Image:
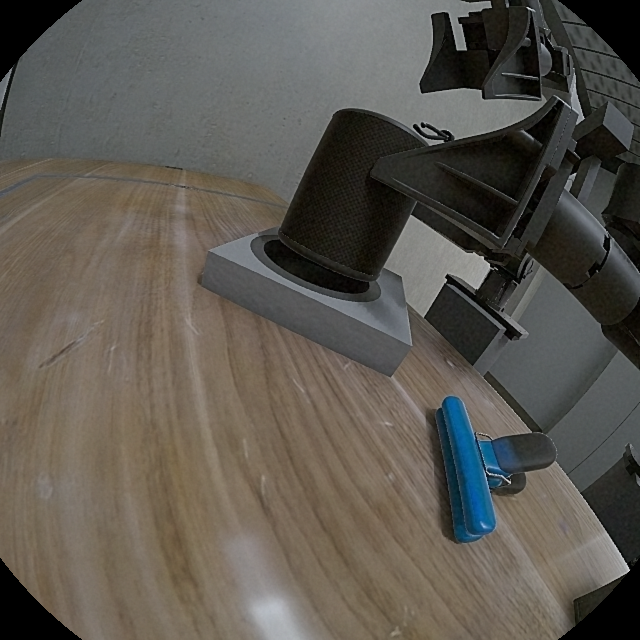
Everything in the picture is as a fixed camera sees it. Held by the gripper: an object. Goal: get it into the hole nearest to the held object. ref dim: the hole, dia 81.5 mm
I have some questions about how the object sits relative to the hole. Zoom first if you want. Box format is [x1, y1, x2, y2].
[230, 60, 530, 360]
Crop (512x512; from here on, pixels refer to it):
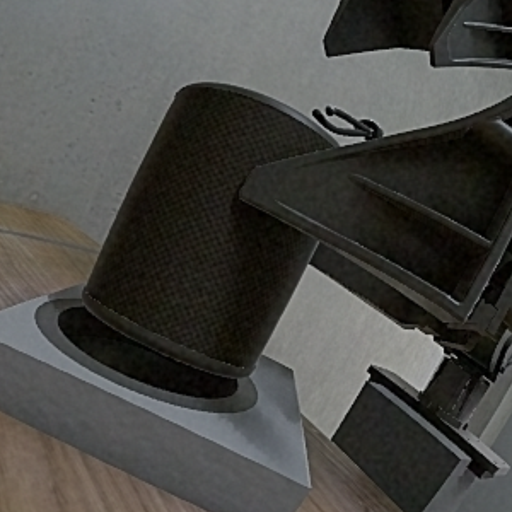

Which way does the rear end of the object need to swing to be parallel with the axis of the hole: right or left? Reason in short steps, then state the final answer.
Leading end at [165, 336]
50 mm back along its center line: [215, 232]
If it were straight, that would be at [211, 229]
The difference has a component of 4.8 px right
At about 2.45 px/mm, that's 4.8 / 2.45 = 2.0 mm
Its rear end leans asin(2.0 / 50) = 2° that way, so its leading end points left
So: left

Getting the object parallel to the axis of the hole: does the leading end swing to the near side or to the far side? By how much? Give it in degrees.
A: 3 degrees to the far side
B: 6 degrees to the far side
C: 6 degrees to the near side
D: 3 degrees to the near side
B

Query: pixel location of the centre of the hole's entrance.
[150, 346]

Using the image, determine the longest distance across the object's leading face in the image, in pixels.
181

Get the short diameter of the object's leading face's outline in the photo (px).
32

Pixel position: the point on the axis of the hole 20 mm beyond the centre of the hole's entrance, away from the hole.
[168, 304]

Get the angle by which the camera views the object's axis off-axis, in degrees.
80

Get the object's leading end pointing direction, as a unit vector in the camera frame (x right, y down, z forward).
[-0.41, 0.83, 0.38]

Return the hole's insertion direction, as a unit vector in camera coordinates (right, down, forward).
[-0.37, 0.80, 0.48]

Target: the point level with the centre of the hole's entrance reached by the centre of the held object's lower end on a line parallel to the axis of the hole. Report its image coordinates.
[161, 346]
